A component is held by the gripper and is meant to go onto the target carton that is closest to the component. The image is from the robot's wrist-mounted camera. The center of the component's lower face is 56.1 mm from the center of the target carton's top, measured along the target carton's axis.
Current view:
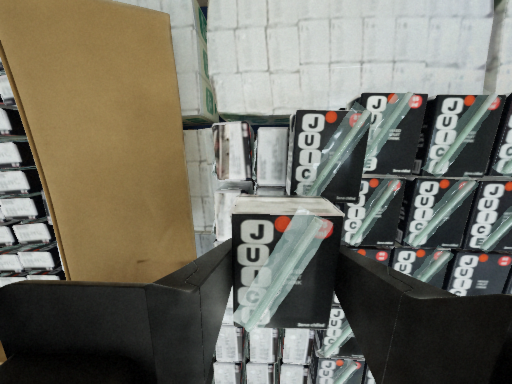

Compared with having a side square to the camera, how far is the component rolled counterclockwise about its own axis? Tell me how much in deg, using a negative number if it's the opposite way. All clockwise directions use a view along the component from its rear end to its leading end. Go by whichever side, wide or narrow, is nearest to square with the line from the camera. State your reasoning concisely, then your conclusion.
Across its leading end, its midline runs from [239, 240] to [315, 242]
Square to the camera, that would run from [240, 247] to [315, 235]
So it's rolled about 12° clockwise
Final answer: -12
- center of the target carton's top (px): [272, 215]
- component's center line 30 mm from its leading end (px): [283, 273]
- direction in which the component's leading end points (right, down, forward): [0.02, -0.25, 0.97]
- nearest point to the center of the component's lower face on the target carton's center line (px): [274, 246]
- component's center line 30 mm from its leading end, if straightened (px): [281, 271]
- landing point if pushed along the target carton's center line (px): [274, 212]
